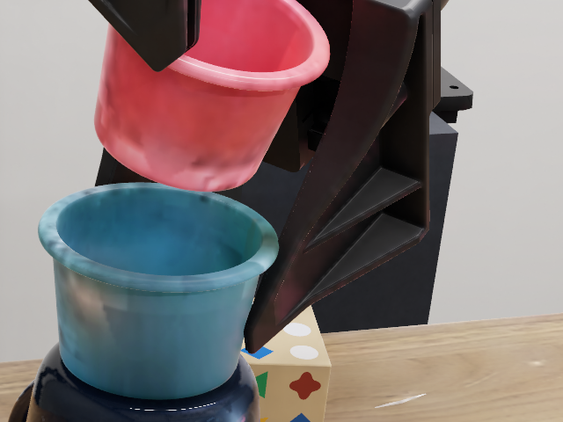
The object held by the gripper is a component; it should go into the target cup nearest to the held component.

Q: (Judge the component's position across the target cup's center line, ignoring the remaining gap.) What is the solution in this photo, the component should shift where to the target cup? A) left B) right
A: A
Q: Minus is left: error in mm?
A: 2.6 mm
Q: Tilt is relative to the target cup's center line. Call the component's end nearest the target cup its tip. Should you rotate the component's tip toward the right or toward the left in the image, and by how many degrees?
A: Toward the right, 11°
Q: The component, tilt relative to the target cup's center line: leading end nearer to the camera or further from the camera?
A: further
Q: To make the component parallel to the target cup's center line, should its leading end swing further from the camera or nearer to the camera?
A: nearer
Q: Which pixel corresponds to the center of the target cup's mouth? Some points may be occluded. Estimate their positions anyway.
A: (159, 229)
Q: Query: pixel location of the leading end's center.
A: (176, 142)
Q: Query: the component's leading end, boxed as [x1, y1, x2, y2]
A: [92, 94, 257, 193]
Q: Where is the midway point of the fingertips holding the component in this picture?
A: (179, 55)
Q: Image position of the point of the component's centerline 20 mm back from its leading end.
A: (193, 88)
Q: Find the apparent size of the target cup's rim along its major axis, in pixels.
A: 205
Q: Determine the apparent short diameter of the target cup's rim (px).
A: 86
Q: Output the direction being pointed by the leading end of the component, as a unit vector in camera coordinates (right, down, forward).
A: [-0.30, 0.79, 0.53]
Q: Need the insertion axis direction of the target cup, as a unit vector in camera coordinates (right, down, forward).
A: [-0.11, 0.91, 0.40]
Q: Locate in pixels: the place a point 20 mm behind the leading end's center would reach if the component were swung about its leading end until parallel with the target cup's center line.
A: (181, 82)
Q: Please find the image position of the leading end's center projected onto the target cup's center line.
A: (167, 143)
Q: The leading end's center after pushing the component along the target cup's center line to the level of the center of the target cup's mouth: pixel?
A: (167, 228)
